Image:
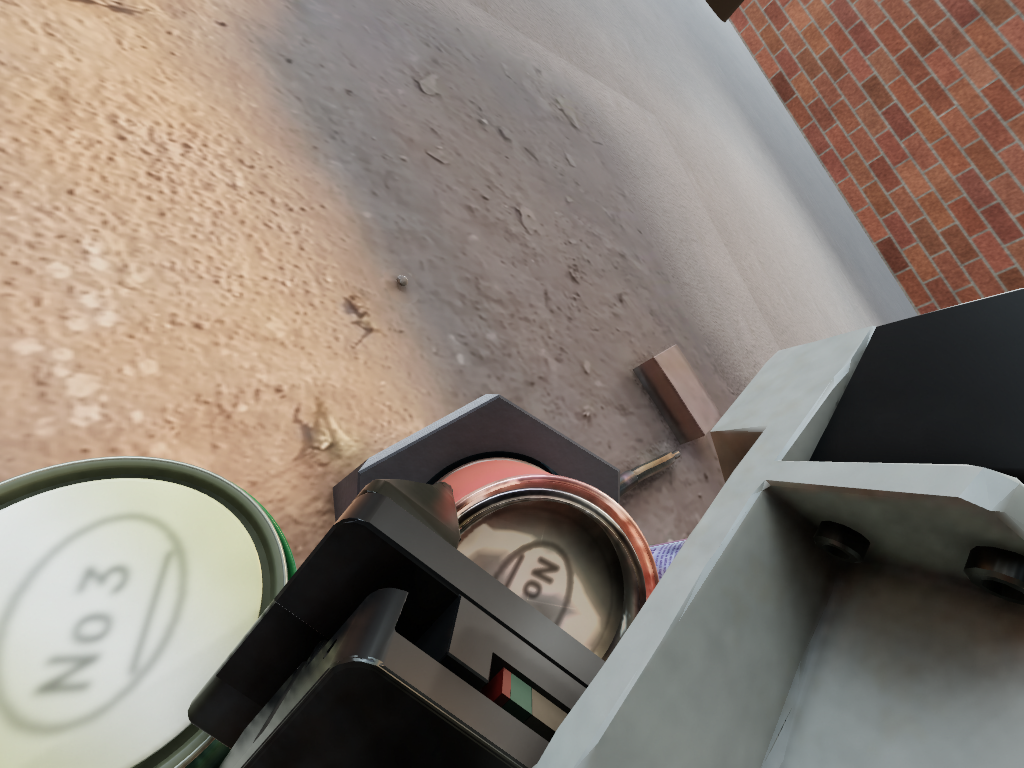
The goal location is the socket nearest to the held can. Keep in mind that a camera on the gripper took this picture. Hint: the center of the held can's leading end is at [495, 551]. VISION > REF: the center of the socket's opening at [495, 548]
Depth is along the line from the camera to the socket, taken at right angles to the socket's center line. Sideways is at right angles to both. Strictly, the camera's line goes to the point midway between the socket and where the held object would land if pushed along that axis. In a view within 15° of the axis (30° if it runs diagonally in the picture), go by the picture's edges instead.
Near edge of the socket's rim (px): [453, 461]
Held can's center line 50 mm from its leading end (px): [520, 596]
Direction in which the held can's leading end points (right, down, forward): [-0.19, 0.08, 0.98]
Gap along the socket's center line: 4 mm
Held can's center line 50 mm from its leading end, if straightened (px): [522, 606]
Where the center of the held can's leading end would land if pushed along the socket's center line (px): [494, 547]

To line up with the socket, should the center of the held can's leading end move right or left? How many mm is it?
0 mm

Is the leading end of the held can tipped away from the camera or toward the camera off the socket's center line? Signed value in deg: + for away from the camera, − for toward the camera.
3
